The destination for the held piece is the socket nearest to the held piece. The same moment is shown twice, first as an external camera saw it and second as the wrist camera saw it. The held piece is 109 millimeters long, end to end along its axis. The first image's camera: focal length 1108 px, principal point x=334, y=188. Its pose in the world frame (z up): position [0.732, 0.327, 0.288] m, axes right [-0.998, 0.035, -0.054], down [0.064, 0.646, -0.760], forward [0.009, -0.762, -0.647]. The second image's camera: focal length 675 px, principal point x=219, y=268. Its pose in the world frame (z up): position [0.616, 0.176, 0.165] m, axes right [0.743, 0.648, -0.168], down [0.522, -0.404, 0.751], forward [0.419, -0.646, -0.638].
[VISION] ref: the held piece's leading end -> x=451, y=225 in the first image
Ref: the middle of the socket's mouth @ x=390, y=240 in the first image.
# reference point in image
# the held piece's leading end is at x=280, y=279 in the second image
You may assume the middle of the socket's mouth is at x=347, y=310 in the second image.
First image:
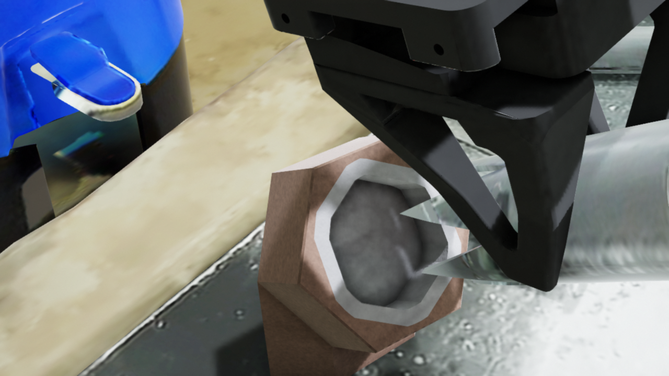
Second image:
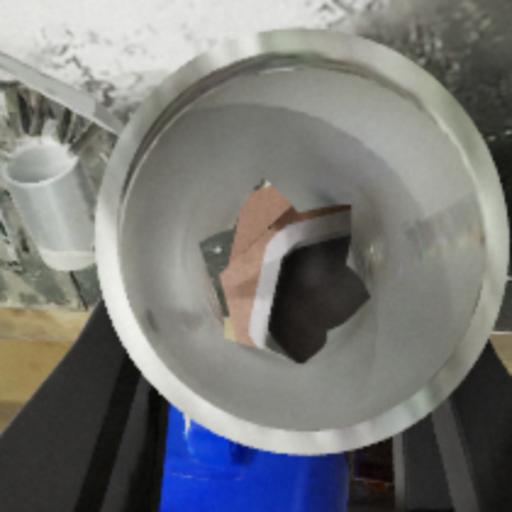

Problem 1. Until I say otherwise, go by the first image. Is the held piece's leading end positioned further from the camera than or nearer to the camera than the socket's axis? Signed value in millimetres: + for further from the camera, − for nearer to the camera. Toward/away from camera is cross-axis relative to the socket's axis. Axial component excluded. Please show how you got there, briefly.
Leading end at x=451, y=225, socket at x=390, y=240
Gap along the axis ≈ 6.3 mm
Pushed straight in, it lands at x=439, y=225
Its miss has a component of 49.3 px further from the camera
Scale that way ≈ 2.68 px/mm
Offset = 49.3 / 2.68 = 18.4 mm
So: 18.4
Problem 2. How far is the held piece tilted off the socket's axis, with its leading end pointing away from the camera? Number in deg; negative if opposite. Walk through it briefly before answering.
Leading end at x=451, y=225
50 mm back along its center line: x=559, y=211
If it were straight, that would be at x=562, y=222
The difference has a component of 2.7 px nearer to the camera
At about 2.83 px/mm, that's 2.7 / 2.83 = 1.0 mm
Its rear end leans asin(1.0 / 50) = 1° that way, so its leading end points further from the camera
So: 1
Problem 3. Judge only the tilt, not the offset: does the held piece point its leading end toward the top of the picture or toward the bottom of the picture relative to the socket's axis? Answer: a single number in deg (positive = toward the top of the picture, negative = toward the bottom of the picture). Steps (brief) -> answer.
Leading end at x=451, y=225
50 mm back along its center line: x=559, y=211
If it were straight, that would be at x=562, y=222
The difference has a component of 10.6 px toward the top of the picture
At about 3.72 px/mm, that's 10.6 / 3.72 = 2.8 mm
Its rear end leans asin(2.8 / 50) = 3° that way, so its leading end points toward the bottom of the picture
So: -3
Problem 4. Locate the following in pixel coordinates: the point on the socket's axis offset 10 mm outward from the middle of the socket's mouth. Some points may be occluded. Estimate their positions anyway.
x=408, y=240
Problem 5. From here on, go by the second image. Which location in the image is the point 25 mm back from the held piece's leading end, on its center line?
x=281, y=276
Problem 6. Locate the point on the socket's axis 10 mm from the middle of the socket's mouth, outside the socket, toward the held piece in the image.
x=353, y=308
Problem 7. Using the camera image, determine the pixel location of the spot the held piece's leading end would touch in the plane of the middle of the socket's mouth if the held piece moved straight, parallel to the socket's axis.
x=279, y=281
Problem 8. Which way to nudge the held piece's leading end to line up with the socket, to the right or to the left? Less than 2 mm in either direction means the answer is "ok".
Right
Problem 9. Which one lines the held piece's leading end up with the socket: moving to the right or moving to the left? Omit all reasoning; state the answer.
Right
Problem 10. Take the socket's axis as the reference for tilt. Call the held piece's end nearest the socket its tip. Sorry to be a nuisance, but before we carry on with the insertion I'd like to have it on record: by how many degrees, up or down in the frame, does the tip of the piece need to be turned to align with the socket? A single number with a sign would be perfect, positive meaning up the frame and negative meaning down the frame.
-3°
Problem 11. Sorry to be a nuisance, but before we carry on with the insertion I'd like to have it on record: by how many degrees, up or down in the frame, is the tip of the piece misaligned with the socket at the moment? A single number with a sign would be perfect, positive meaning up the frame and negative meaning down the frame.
+3°
